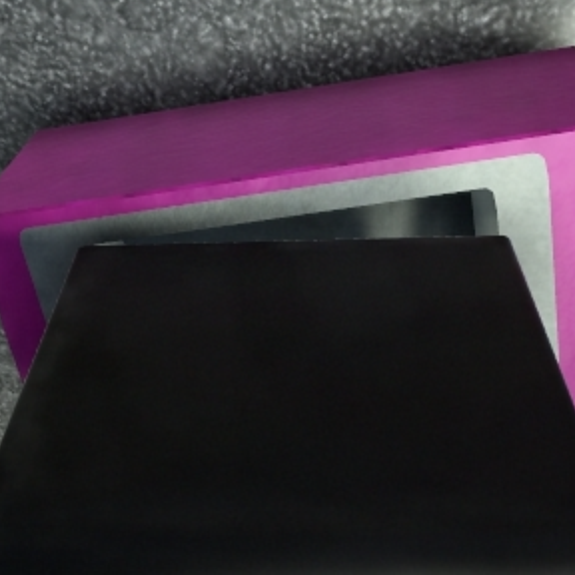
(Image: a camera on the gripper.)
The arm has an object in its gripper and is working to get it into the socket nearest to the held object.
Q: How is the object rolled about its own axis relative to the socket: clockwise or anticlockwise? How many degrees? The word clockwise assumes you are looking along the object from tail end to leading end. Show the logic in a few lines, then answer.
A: Across its leading end, its midline runs from (94, 339) to (503, 330)
Matched to the socket, that would run from (99, 359) to (503, 309)
So it's rolled about 7° clockwise
So: 7 deg clockwise
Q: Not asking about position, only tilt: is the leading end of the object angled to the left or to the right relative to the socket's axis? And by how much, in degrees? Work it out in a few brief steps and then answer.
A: Leading end at (296, 335)
30 mm back along its center line: (295, 470)
If it were straight, that would be at (295, 453)
The difference has a component of 0.2 px to the right
At about 7.06 px/mm, that's 0.2 / 7.06 = 0.0 mm
Its tail end leans asin(0.0 / 30) = 0° that way
So: 0 deg
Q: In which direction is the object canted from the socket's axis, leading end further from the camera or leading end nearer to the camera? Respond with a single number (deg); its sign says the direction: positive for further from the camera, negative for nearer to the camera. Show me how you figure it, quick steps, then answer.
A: Leading end at (296, 335)
30 mm back along its center line: (295, 470)
If it were straight, that would be at (295, 453)
The difference has a component of 17.1 px further from the camera
At about 5.6 px/mm, that's 17.1 / 5.6 = 3.1 mm
Its tail end leans asin(3.1 / 30) = 6° that way, so its leading end points nearer to the camera
So: -6
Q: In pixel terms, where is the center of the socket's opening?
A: (298, 319)
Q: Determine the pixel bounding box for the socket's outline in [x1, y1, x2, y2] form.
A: [72, 186, 512, 435]
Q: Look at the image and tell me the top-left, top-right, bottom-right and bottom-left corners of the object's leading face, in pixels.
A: (76, 244), (513, 232), (495, 416), (109, 423)
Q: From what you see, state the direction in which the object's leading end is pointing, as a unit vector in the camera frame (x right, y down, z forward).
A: [0.02, -0.48, 0.88]
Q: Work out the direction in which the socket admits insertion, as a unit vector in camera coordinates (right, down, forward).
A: [0.02, -0.39, 0.92]
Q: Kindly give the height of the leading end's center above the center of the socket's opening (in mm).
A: 3.6
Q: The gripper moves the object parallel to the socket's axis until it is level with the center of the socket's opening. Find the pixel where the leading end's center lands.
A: (297, 323)
